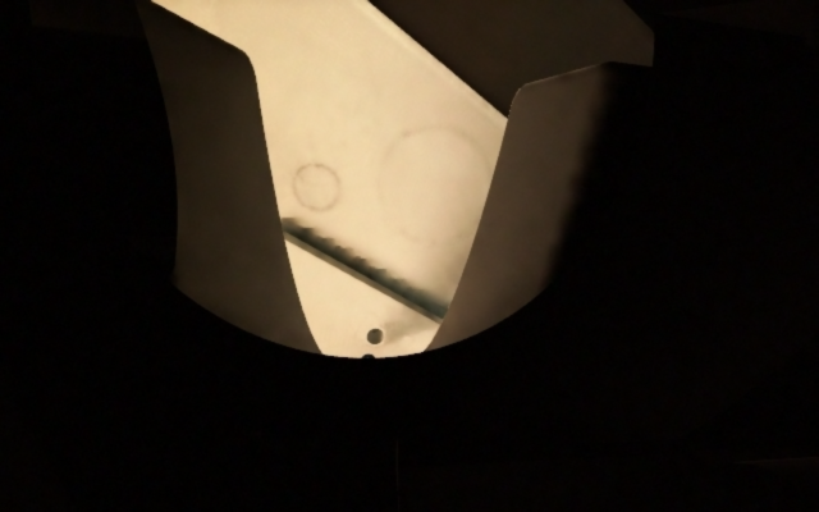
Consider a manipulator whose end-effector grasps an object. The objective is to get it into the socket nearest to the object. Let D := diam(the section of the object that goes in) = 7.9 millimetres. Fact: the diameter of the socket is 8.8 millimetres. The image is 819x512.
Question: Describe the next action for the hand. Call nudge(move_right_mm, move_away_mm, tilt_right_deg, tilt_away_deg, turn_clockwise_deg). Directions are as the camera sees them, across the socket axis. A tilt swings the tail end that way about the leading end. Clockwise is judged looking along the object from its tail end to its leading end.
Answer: nudge(5.1, -3.7, 0, 13, 0)

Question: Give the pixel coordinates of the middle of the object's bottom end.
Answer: (368, 361)

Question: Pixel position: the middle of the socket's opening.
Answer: (375, 336)

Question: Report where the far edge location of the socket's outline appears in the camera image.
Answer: (376, 344)

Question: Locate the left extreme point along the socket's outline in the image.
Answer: (367, 337)

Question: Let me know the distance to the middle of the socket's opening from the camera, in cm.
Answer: 16.1 cm

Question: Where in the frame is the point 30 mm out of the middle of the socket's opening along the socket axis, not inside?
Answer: (380, 369)

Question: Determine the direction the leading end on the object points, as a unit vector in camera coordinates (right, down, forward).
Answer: [-0.16, 0.01, 0.99]

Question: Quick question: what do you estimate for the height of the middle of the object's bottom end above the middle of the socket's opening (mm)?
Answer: 16.3 mm
